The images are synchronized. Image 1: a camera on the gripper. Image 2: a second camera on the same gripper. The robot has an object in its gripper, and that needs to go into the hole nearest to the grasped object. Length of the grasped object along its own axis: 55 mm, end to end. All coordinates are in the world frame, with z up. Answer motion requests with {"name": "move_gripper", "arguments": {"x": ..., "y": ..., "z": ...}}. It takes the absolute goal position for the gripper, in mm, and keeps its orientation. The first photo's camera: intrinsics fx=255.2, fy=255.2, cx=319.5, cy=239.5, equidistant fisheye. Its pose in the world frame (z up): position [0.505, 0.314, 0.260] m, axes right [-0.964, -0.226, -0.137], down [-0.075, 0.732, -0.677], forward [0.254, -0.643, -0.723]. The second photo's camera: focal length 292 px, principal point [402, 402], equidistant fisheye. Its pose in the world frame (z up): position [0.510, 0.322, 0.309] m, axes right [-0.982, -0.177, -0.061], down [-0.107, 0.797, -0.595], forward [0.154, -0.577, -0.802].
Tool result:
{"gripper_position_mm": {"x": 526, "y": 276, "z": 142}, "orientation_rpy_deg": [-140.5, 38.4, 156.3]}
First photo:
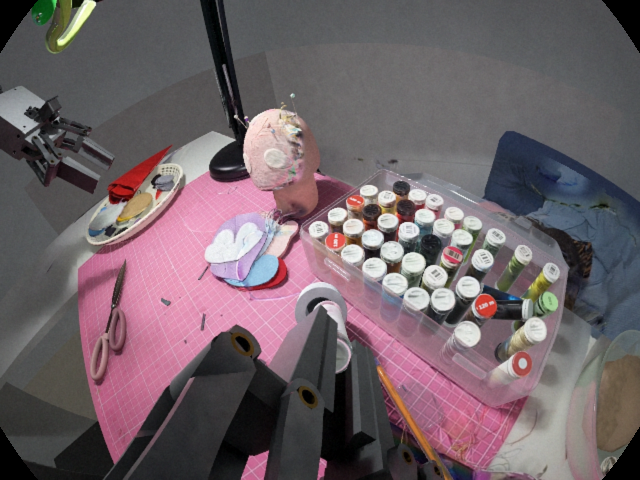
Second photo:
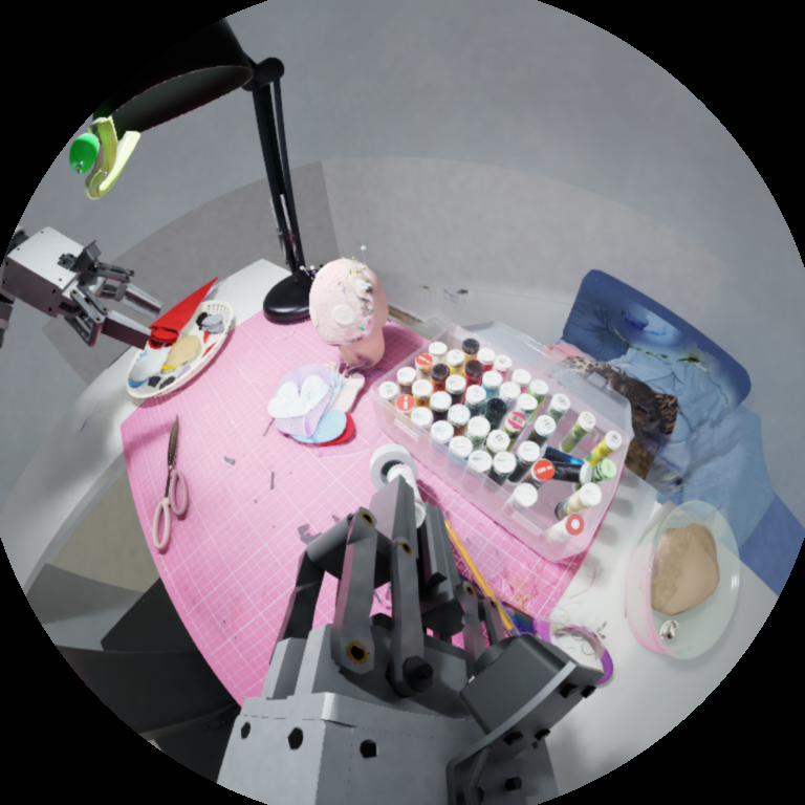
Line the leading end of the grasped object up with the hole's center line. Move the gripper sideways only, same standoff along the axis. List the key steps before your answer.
Now at {"x": 526, "y": 276, "z": 142}
Move by {"x": 4, "y": 1, "z": 0}
x: 526 + 4 = 530
y: 276 + 1 = 277
z: 142 + 0 = 142
So: {"name": "move_gripper", "arguments": {"x": 530, "y": 277, "z": 142}}
